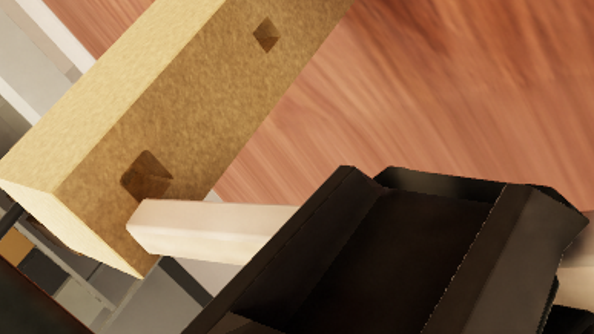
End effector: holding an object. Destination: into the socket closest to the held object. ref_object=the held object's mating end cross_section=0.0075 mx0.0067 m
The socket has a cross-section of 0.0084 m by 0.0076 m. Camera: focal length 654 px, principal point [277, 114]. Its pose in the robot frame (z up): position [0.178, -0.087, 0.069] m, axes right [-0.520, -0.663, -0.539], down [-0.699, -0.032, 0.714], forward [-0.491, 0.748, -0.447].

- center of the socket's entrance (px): [147, 180]
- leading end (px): [145, 225]
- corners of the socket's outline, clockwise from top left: [145, 147], [175, 179], [148, 212], [117, 181]
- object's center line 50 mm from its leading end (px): [413, 254]
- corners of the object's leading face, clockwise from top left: [143, 196], [168, 223], [147, 254], [120, 227]
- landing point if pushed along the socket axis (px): [138, 223]
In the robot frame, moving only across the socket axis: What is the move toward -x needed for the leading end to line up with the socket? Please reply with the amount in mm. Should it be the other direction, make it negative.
-4.1
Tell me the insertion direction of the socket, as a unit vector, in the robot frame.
[0.00, 1.00, 0.00]
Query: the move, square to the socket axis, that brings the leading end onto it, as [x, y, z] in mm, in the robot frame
[4.1, 0.0, -6.3]
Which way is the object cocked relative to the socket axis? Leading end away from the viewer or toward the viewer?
toward
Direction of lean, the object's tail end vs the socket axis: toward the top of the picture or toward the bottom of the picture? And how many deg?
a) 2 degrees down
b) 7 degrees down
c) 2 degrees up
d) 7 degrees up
d
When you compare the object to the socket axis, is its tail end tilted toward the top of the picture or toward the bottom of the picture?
up
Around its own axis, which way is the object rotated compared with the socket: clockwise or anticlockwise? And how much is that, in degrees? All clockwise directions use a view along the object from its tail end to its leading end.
clockwise, 1 degree
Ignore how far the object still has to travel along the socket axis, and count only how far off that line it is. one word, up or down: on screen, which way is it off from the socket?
down
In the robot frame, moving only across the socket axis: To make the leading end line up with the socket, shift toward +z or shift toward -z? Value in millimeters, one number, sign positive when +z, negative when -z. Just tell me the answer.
-6.3
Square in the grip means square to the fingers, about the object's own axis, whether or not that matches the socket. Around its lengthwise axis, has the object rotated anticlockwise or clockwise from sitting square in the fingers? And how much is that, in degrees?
clockwise, 1 degree
